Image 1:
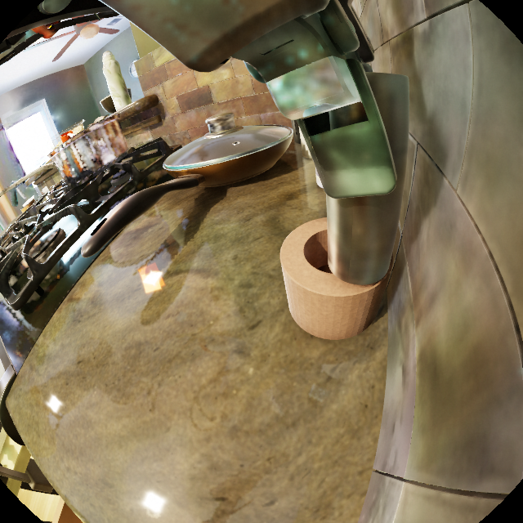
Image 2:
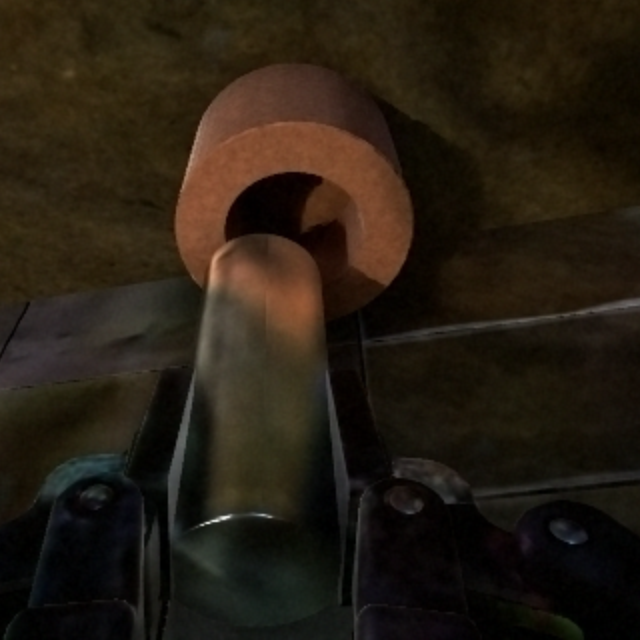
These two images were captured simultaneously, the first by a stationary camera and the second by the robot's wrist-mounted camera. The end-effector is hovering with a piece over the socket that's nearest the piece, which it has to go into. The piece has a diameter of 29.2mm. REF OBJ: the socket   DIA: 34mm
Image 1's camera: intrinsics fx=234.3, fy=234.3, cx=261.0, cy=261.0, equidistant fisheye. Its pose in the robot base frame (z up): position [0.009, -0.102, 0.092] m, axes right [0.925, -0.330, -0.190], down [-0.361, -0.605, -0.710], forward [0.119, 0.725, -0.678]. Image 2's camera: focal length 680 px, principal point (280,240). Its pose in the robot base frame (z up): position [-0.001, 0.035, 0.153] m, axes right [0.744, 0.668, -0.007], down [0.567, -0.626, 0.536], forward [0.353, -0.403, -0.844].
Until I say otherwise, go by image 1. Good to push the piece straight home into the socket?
Not yet. Shift the piece 11.0 mm left and 9.8 mm away from the camera. Then push it straight in.
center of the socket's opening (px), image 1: (336,248)
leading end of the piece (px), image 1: (358,261)
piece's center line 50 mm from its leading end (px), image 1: (365,154)
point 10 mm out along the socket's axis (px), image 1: (337,233)
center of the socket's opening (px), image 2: (294,234)
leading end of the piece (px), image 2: (262,281)
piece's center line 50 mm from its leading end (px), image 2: (257,435)
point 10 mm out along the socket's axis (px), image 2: (294,257)
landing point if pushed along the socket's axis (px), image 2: (263,276)
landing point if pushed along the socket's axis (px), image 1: (358,264)
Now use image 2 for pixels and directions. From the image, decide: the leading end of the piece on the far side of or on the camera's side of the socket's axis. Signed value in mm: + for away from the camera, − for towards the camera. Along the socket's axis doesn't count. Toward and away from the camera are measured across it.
12.7
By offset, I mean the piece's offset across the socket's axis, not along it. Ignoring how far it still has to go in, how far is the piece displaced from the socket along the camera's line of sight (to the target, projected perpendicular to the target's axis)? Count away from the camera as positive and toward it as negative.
+12.7 mm
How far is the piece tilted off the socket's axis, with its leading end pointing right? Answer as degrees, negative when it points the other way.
0
